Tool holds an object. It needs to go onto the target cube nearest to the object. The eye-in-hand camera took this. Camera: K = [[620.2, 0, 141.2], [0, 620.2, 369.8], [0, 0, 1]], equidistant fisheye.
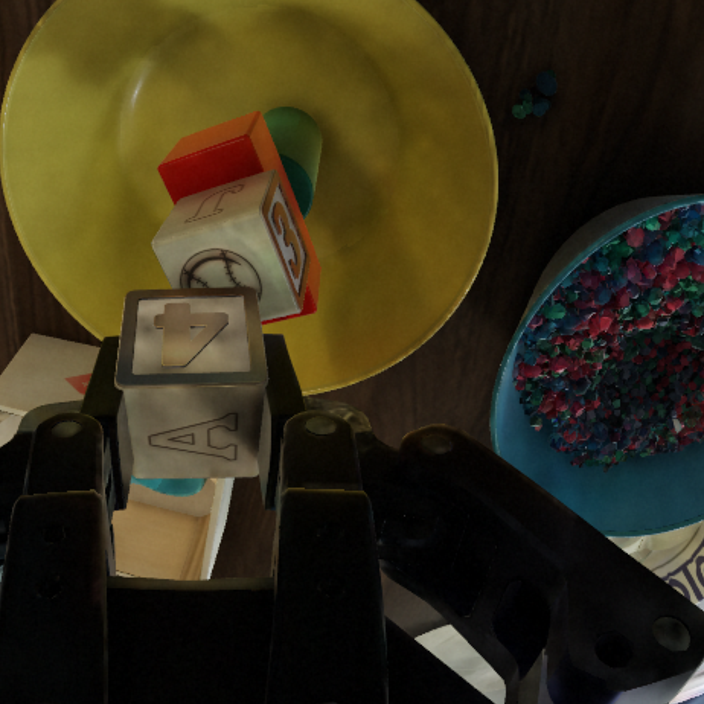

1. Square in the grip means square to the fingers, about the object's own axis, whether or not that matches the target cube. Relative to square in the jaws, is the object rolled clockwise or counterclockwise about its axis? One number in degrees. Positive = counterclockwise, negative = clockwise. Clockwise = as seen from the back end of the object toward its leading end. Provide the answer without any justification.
2
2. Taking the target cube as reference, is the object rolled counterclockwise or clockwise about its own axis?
Clockwise
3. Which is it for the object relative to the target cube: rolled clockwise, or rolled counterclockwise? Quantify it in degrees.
22 deg clockwise
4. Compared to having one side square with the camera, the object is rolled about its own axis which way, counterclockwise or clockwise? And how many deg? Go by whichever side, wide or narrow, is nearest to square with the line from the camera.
2 deg counterclockwise
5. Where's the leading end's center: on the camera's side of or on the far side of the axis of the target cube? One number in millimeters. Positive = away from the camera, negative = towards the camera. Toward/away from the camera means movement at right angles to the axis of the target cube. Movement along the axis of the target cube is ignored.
9.2
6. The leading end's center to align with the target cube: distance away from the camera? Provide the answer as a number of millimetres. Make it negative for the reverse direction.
-9.2
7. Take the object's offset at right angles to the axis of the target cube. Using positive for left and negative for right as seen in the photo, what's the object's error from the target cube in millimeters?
+1.9 mm
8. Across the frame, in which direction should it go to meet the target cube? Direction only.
right
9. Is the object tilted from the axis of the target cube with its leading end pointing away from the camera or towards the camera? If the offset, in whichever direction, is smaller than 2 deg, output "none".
none
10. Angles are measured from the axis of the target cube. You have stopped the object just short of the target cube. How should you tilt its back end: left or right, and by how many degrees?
Left, 15°
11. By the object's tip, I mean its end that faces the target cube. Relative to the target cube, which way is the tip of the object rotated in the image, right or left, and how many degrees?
Left, 15 degrees
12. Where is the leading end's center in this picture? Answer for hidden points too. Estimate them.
(193, 338)
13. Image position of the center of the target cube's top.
(226, 278)
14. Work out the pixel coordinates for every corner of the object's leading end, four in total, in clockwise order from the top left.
(125, 289), (256, 284), (253, 381), (138, 384)
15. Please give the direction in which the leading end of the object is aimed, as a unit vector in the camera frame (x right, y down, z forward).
[0.06, -0.69, 0.72]
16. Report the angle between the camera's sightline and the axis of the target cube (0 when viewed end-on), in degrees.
32
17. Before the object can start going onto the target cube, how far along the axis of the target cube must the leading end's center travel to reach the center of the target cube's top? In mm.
15.5 mm
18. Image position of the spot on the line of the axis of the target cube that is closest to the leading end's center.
(212, 312)
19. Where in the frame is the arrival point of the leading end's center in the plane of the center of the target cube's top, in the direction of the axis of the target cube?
(207, 304)
